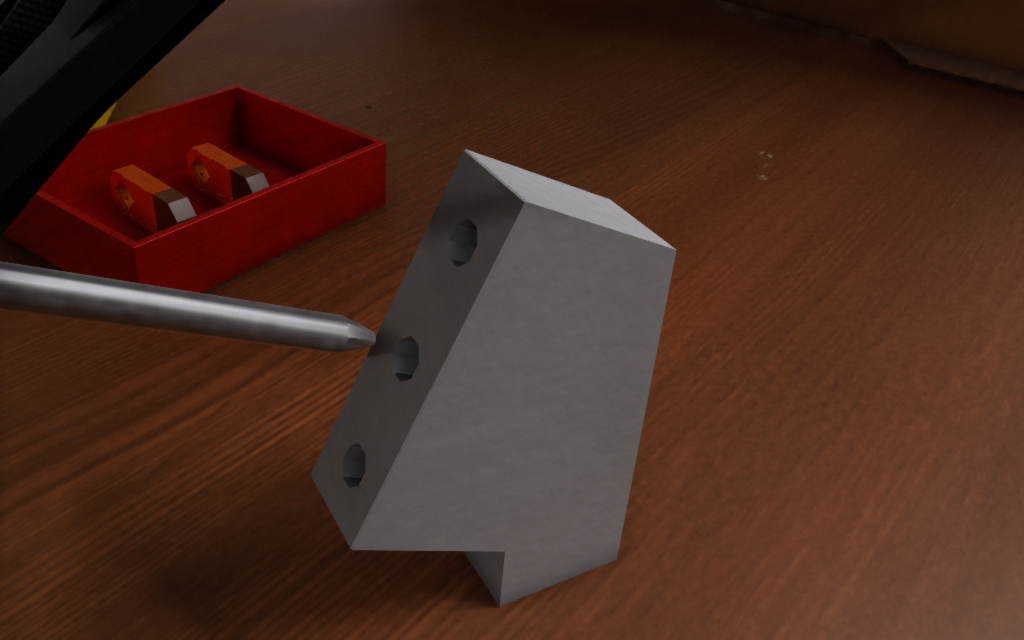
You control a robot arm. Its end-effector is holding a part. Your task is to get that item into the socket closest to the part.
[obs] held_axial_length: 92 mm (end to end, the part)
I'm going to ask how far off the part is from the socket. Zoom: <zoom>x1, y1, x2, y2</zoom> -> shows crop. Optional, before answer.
<zoom>220, 140, 540, 460</zoom>
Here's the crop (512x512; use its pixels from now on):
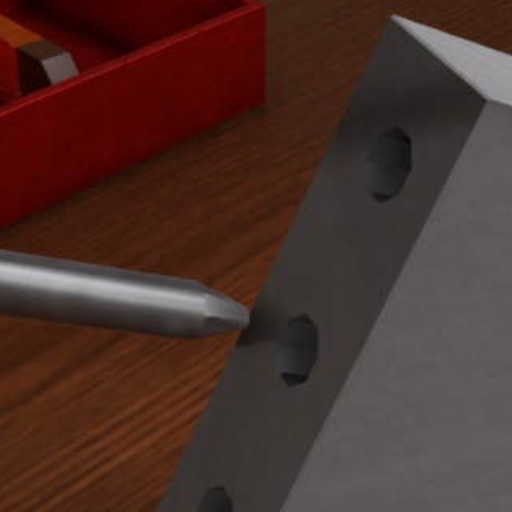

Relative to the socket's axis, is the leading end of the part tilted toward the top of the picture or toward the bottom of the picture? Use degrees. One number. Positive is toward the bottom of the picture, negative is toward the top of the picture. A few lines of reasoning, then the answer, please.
Leading end at [245, 318]
20 mm back along its center line: [90, 296]
If it were straight, that would be at [91, 292]
The difference has a component of 4.7 px toward the bottom of the picture
At about 9.12 px/mm, that's 4.7 / 9.12 = 0.5 mm
Its back end leans asin(0.5 / 20) = 1° that way, so its leading end points toward the top of the picture
Final answer: -1

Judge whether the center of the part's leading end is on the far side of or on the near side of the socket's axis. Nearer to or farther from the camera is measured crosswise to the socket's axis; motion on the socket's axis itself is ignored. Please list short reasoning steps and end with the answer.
Leading end at [245, 318], socket at [297, 350]
Gap along the axis ≈ 12.7 mm
Pushed straight in, it lands at [332, 334]
Its miss has a component of 32.3 px to the near side
Scale that way ≈ 4.54 px/mm
Offset = 32.3 / 4.54 = 7.1 mm
Final answer: near side

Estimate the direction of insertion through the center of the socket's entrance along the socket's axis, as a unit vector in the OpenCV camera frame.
[0.75, 0.16, 0.64]

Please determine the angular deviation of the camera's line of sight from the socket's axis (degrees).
56°

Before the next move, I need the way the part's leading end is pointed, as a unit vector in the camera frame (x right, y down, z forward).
[0.76, 0.13, 0.64]

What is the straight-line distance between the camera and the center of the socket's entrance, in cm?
19.7 cm

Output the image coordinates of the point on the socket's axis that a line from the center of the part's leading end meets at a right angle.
[210, 336]
